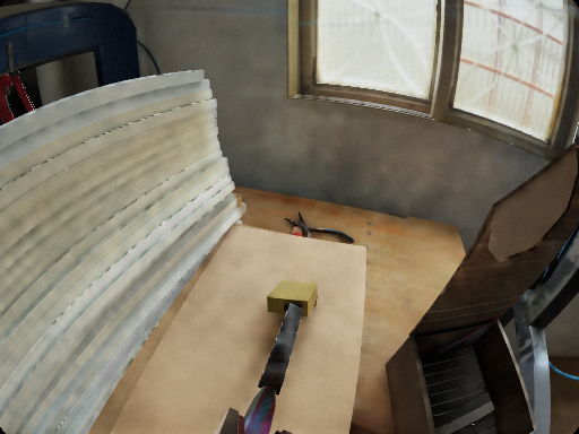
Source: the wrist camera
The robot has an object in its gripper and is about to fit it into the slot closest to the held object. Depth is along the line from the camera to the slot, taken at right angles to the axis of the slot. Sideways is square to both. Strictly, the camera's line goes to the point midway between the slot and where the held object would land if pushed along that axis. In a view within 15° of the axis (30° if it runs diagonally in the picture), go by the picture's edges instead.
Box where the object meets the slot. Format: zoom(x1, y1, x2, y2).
zoom(230, 250, 350, 370)
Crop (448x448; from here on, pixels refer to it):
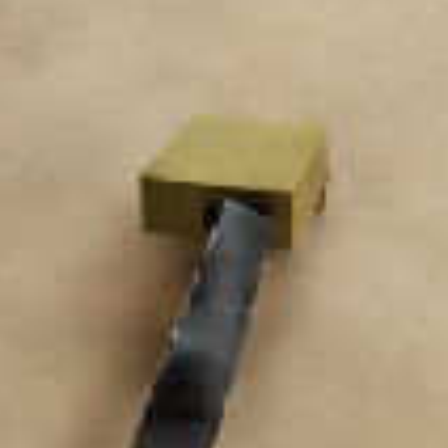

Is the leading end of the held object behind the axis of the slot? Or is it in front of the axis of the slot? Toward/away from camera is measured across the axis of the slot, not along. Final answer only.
in front

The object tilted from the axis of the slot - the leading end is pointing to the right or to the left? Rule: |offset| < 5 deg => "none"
left

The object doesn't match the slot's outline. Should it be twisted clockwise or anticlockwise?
anticlockwise

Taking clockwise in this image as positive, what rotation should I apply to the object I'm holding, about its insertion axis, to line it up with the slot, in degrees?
-25°
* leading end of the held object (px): x=249, y=213
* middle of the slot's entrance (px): x=237, y=220
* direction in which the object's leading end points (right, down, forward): [0.17, -0.14, 0.98]
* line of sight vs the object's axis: 30 deg
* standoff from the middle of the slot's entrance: 0.9 mm
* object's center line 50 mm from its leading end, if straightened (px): x=180, y=324
